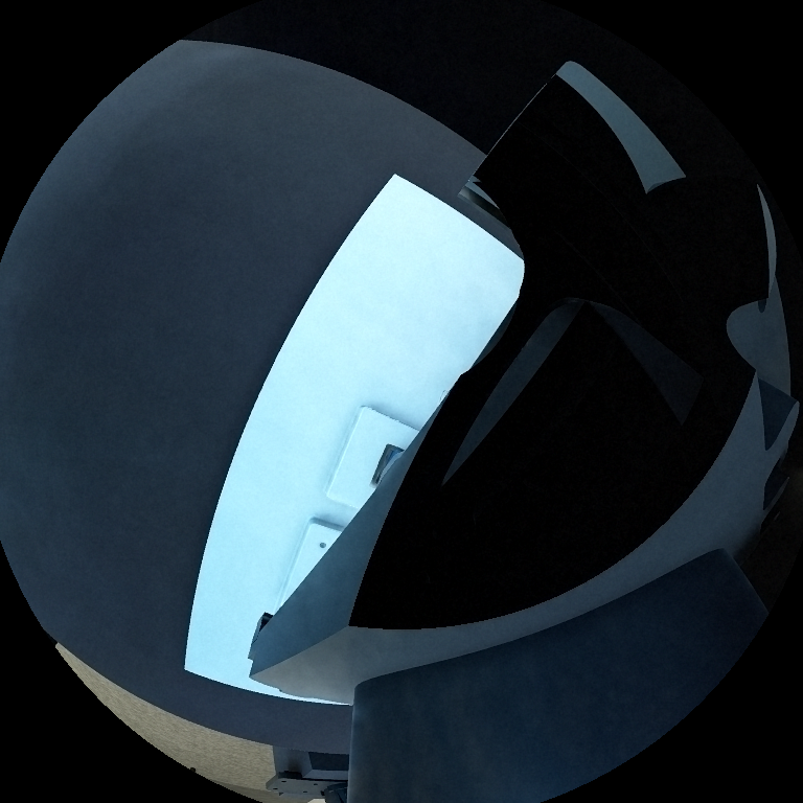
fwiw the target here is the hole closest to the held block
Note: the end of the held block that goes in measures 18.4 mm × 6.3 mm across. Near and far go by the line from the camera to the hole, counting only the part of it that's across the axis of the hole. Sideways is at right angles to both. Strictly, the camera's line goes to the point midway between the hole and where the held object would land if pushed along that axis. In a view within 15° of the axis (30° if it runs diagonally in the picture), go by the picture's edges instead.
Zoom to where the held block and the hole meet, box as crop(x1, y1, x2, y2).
crop(350, 400, 460, 510)
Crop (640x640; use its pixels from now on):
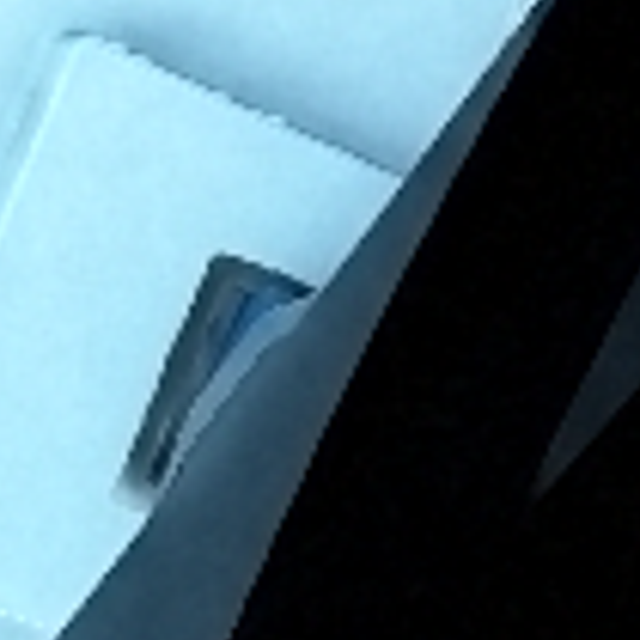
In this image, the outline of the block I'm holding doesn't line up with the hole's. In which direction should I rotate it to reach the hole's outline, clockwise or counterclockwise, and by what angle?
Counterclockwise, 3°.
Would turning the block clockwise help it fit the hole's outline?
No.
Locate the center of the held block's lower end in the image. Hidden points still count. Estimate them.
(232, 402)
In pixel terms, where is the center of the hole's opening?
(222, 397)
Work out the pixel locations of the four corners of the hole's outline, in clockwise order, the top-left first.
(227, 281), (299, 311), (217, 509), (143, 482)
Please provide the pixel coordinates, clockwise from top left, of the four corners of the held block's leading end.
(246, 294), (308, 324), (218, 508), (155, 480)
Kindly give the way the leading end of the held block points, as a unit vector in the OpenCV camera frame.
[-0.27, 0.05, 0.96]
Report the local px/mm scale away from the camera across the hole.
10.5
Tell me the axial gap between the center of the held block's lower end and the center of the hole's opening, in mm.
1.5 mm
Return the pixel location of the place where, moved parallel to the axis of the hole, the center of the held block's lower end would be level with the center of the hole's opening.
(227, 399)
